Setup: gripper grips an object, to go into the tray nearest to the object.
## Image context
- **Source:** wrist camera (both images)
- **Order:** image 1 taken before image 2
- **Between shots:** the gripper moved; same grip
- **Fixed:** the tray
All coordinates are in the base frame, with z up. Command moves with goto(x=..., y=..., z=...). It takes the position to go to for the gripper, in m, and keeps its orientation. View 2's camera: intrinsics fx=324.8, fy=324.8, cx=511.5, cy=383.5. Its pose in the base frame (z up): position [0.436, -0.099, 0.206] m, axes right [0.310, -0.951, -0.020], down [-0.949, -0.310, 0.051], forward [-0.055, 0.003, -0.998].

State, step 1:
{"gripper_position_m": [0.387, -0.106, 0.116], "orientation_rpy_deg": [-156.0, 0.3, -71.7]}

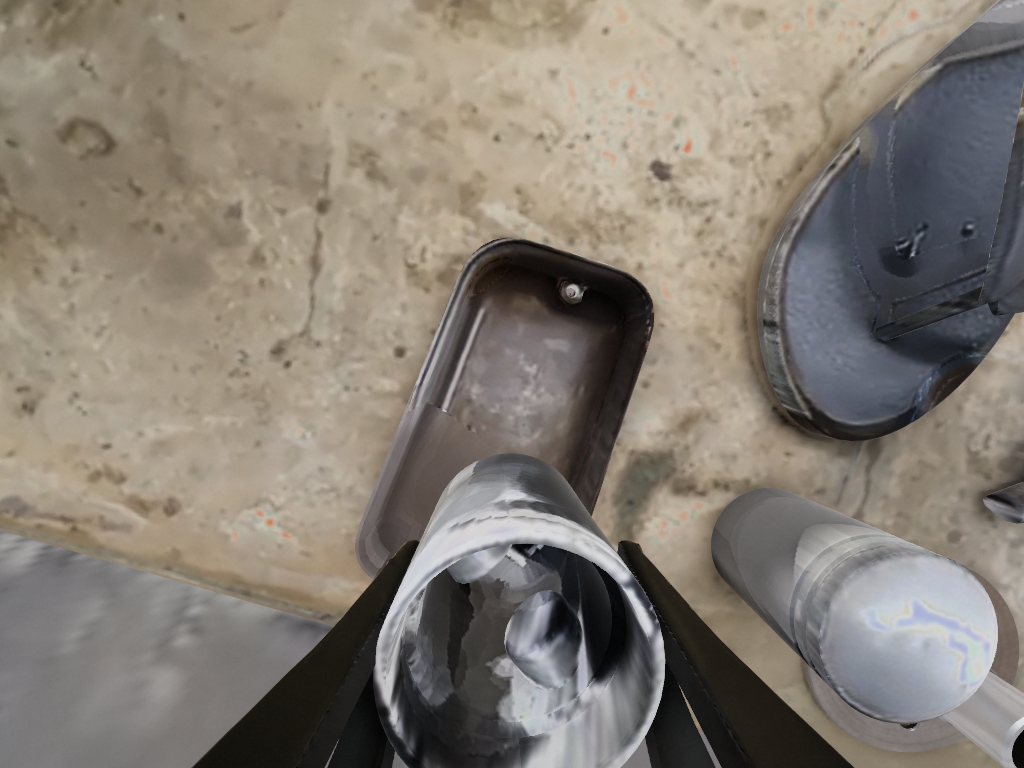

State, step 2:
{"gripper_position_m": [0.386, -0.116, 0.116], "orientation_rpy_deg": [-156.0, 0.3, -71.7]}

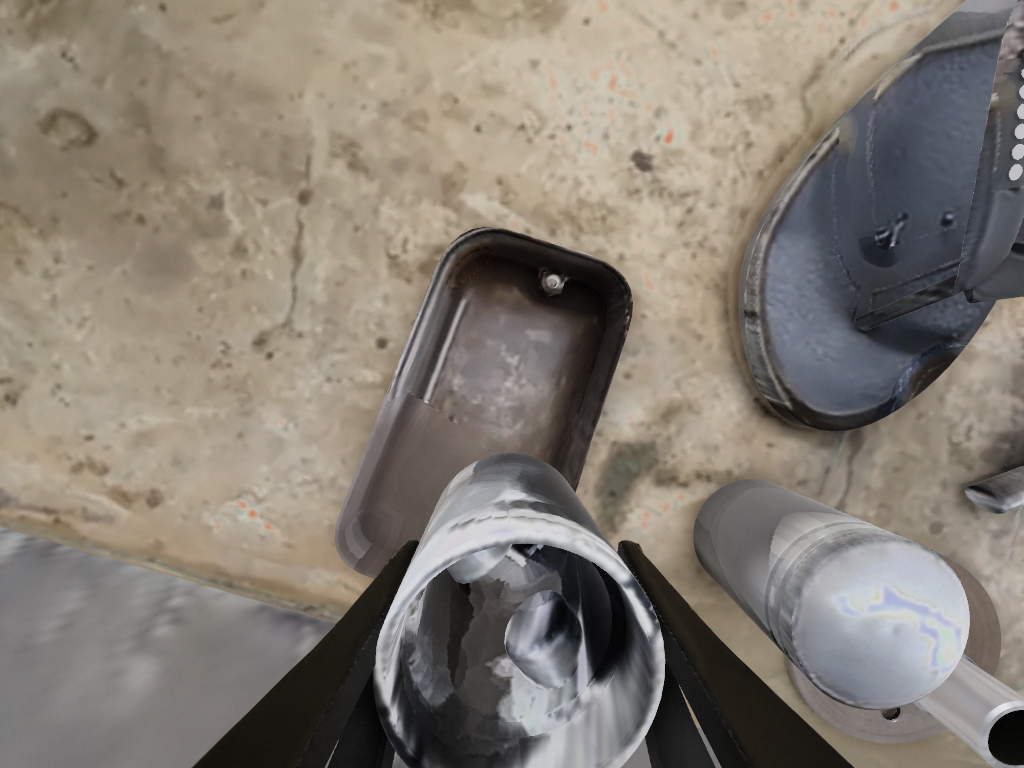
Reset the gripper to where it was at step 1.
goto(x=0.387, y=-0.106, z=0.116)
